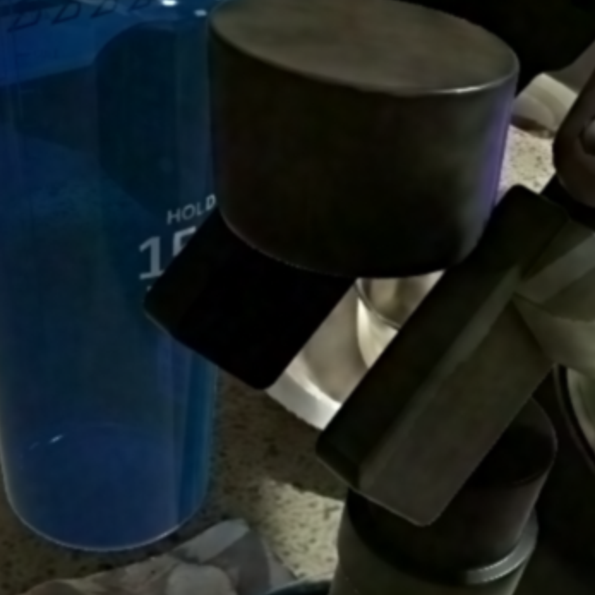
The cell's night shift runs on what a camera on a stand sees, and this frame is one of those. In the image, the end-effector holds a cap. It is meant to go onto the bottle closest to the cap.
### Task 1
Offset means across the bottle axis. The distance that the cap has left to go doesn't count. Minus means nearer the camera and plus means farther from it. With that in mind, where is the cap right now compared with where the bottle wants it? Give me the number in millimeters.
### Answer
-4.4 mm

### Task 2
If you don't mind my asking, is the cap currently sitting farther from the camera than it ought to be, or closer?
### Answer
closer

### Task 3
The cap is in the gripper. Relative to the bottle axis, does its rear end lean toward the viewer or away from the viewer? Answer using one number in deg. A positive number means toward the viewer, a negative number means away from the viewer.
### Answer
-3

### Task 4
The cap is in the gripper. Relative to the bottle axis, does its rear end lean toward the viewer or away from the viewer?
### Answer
away
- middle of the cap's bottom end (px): (356, 213)
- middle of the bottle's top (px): (474, 422)
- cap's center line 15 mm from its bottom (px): (365, 75)
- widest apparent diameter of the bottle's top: 176 px
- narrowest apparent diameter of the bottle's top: 114 px
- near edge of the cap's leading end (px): (324, 278)
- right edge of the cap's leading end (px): (487, 238)
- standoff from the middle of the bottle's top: 28.6 mm
